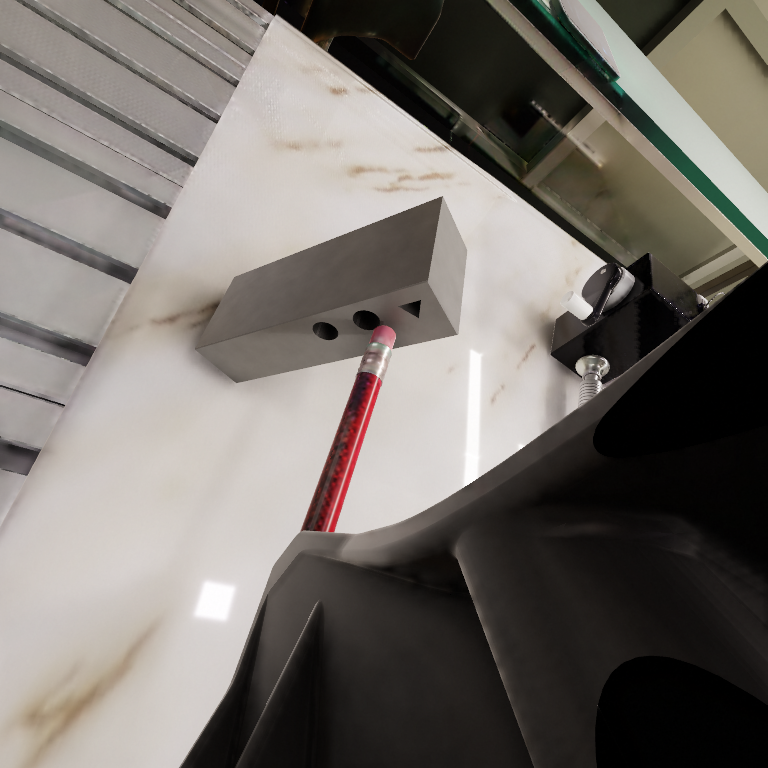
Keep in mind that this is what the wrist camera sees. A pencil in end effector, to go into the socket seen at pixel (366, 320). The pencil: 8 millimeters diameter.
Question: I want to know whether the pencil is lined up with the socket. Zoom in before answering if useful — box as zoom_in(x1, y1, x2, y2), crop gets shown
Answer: zoom_in(320, 270, 470, 420)
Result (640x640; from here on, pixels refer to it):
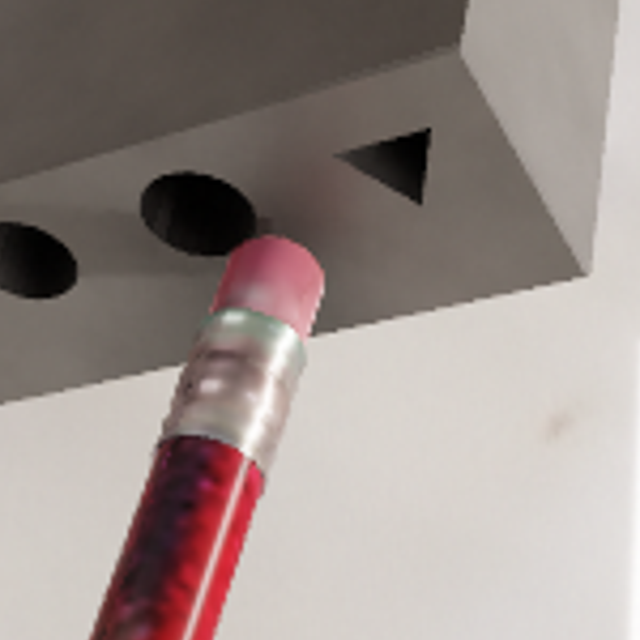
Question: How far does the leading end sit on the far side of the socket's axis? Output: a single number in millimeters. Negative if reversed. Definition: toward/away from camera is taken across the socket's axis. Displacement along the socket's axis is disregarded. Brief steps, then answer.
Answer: Leading end at (279, 264), socket at (198, 215)
Gap along the axis ≈ 2.3 mm
Pushed straight in, it lands at (284, 241)
Its miss has a component of 3.2 px to the far side
Scale that way ≈ 9.17 px/mm
Offset = 3.2 / 9.17 = 0.3 mm
Final answer: 0.3
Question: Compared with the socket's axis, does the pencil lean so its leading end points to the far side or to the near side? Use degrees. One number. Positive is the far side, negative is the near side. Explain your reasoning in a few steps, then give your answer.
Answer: Leading end at (279, 264)
30 mm back along its center line: (163, 603)
If it were straight, that would be at (197, 613)
The difference has a component of 0.4 px to the near side
At about 7.89 px/mm, that's 0.4 / 7.89 = 0.1 mm
Its rear end leans asin(0.1 / 30) = 0° that way
Final answer: 0
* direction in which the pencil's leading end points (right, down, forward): [0.25, -0.79, 0.57]
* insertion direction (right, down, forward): [0.18, -0.81, 0.56]
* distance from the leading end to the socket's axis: 6.6 mm
